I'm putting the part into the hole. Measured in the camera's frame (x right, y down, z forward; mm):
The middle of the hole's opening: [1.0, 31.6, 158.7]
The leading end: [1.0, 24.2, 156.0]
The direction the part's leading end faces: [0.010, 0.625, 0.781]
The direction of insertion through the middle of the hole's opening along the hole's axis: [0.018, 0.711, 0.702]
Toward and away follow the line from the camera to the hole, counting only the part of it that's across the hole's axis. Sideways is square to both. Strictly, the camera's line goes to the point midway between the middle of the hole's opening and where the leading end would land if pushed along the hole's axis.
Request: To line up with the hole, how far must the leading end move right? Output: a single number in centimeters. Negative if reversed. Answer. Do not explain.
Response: -0.02
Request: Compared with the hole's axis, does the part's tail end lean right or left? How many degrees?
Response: 0°
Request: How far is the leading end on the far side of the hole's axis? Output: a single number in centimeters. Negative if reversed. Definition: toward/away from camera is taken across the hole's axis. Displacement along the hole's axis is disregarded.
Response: 0.33
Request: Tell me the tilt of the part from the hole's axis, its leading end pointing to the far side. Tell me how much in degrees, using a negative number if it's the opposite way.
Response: 7
